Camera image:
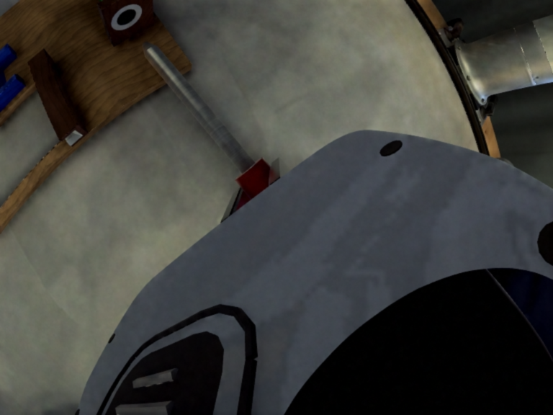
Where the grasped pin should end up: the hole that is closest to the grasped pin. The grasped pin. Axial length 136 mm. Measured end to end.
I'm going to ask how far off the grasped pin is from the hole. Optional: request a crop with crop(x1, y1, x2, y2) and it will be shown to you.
crop(80, 0, 190, 110)
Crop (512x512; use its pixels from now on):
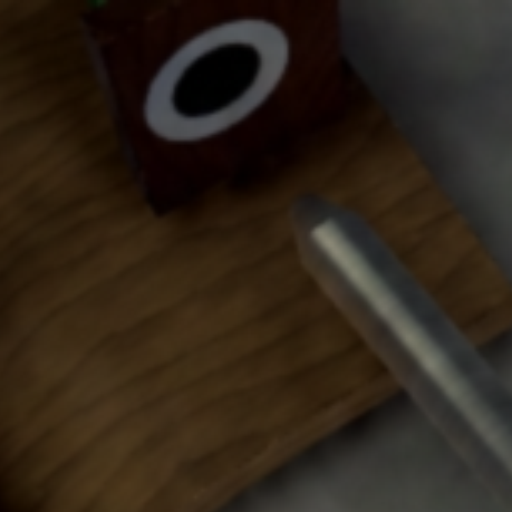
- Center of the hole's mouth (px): (216, 80)
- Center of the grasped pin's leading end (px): (300, 203)
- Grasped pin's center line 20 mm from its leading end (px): (383, 301)
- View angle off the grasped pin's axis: 55.3°
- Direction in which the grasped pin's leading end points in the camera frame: [-0.62, -0.74, -0.26]
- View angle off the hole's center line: 48.3°
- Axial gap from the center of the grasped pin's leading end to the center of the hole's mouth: 0.0280 m
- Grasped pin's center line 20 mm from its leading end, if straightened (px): (373, 309)
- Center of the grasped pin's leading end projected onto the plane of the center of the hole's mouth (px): (215, 77)
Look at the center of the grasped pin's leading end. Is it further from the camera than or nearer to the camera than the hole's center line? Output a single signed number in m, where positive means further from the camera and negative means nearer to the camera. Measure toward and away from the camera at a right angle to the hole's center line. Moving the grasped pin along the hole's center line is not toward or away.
-0.0007
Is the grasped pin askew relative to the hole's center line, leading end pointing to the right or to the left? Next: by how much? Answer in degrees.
Left, 4.3°
